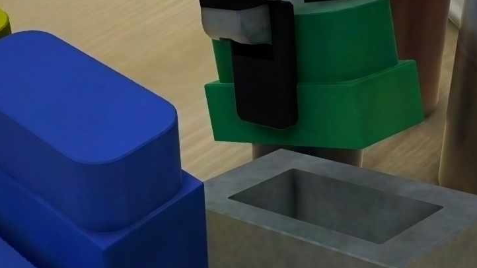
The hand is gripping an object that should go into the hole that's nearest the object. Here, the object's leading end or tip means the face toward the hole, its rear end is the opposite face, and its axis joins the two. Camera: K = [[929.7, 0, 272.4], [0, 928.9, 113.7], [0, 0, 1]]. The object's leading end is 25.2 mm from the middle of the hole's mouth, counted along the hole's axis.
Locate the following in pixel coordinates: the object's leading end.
[315, 131]
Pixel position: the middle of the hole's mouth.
[331, 202]
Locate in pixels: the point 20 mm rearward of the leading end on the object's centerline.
[304, 69]
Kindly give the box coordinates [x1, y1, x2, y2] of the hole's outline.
[226, 168, 444, 244]
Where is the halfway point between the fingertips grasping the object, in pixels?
[308, 109]
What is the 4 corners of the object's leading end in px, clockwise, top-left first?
[213, 140], [278, 116], [425, 120], [361, 149]
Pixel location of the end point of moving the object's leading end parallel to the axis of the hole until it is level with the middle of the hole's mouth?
[320, 204]
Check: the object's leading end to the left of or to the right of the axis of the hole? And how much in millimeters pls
3.7 mm left
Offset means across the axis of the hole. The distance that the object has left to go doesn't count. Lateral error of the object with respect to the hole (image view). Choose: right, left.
Left
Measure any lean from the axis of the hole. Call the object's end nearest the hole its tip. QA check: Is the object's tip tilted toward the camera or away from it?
The tip is tilted 6° toward the camera.
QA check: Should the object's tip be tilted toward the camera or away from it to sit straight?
The tip should be tilted 6° away from the camera.
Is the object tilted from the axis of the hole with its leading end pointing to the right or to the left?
Right
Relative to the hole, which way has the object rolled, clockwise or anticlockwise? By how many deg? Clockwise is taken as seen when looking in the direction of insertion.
0°
